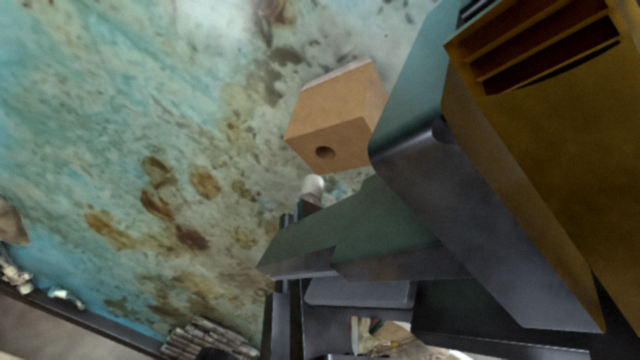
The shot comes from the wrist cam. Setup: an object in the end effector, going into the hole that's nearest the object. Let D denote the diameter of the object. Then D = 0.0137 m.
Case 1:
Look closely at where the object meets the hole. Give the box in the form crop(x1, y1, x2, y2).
crop(270, 140, 370, 240)
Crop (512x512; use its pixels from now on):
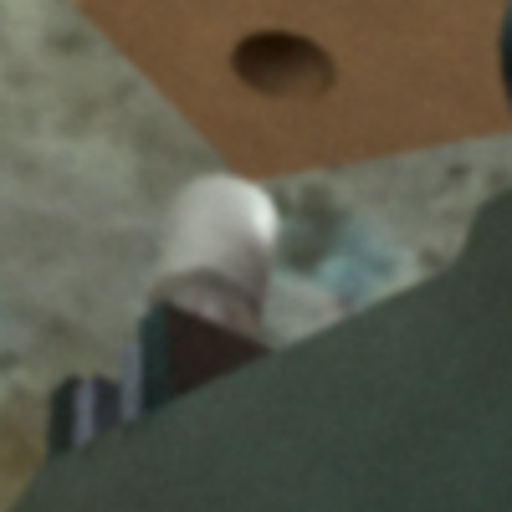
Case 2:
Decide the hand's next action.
Swing the object's tail end 18.2 degrees away from the camera, pivoting on its leading end. Shift the object 2.9 mm right. Then guide it straight in.
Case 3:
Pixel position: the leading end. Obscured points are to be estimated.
(224,217)
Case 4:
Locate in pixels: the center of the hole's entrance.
(284,66)
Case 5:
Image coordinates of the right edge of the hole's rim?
(336,79)
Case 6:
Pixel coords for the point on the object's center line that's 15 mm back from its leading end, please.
(206,298)
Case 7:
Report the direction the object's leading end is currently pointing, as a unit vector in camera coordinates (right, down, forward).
[0.12, -0.63, 0.76]
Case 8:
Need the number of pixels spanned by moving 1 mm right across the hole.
7.4
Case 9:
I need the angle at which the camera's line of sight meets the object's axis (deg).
40.9 degrees
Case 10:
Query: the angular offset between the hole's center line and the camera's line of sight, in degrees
52.4 degrees
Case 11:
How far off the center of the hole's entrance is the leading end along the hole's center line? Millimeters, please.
25.2 mm
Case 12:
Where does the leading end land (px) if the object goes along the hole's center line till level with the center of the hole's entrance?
(263,62)
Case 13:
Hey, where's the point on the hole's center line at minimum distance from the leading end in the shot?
(247,222)
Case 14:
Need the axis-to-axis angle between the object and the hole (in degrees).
18.2 degrees
